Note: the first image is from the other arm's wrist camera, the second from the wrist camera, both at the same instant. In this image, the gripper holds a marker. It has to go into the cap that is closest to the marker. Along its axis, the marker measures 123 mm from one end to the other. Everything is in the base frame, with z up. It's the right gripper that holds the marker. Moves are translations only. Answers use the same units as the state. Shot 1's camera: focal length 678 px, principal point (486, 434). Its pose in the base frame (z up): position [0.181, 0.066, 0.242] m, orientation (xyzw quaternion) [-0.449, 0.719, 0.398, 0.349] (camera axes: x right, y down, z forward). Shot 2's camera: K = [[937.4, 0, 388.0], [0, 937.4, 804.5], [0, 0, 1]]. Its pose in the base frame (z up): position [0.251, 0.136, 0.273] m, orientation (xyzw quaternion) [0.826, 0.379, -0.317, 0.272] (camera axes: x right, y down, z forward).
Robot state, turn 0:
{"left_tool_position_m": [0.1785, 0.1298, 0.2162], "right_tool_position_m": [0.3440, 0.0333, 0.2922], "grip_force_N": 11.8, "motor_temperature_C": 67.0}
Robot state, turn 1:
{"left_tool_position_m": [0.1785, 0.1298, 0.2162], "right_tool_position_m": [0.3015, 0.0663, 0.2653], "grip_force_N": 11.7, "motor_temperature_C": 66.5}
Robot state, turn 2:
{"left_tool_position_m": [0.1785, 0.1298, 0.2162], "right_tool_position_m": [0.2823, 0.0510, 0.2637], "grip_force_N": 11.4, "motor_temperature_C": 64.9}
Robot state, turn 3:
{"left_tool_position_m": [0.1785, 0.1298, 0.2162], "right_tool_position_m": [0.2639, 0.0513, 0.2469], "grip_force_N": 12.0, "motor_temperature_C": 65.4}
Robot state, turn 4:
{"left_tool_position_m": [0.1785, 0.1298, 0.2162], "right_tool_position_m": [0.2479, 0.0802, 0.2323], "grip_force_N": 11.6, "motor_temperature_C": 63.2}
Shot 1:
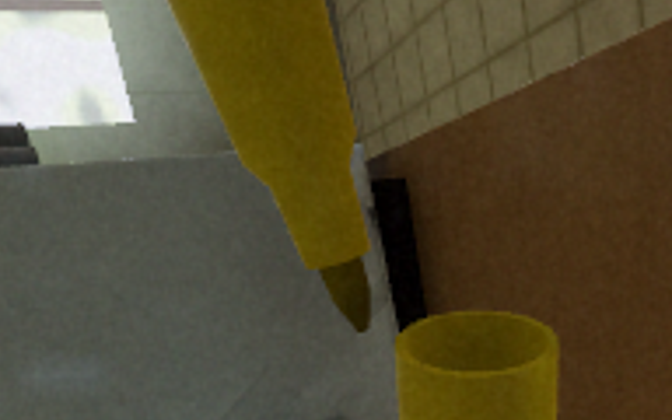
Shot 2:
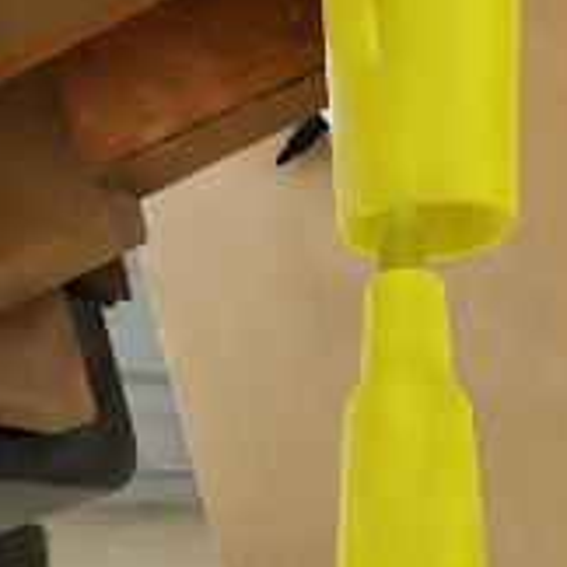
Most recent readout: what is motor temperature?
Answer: 63.2 C
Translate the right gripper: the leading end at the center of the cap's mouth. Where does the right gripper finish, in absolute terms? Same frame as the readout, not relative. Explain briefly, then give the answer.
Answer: Now at [0.2479, 0.0802, 0.2323]
Move by [-0.0041, -0.0033, -0.0075]
x: 0.2479 - 0.0041 = 0.2438
y: 0.0802 - 0.0033 = 0.0769
z: 0.2323 - 0.0075 = 0.2248
Answer: [0.2438, 0.0769, 0.2248]
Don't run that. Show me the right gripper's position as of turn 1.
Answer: [0.3015, 0.0663, 0.2653]
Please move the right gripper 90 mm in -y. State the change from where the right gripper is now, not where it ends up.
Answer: [0.0000, -0.0900, 0.0000]
